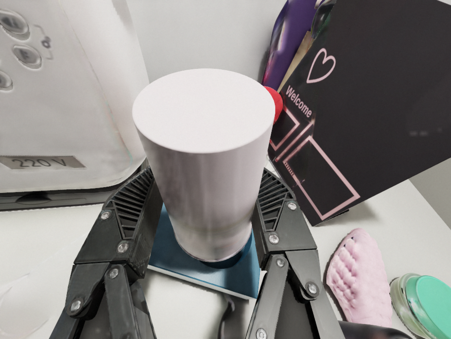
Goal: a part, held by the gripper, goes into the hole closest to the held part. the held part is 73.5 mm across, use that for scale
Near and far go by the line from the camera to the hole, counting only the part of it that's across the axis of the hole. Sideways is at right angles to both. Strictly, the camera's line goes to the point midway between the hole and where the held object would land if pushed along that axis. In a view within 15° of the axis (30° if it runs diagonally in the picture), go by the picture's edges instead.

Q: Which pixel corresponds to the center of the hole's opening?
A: [219, 229]
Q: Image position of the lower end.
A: [213, 218]
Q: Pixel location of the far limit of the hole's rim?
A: [234, 203]
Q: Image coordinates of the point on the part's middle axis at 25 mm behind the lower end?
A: [212, 206]
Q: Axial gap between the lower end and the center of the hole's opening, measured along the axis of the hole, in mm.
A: Hard to tell from this far: about 23 to 45 mm. A closer look would settle it.
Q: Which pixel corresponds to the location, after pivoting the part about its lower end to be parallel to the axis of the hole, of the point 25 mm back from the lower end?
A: [218, 206]
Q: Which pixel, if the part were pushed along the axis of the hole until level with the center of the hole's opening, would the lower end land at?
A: [207, 230]
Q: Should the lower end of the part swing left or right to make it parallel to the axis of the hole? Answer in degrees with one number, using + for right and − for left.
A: -11
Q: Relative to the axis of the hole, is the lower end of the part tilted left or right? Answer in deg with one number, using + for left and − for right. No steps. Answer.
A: -11
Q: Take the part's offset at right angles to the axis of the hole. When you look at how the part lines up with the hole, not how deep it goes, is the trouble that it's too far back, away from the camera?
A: No
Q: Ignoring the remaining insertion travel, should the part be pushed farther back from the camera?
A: Yes.
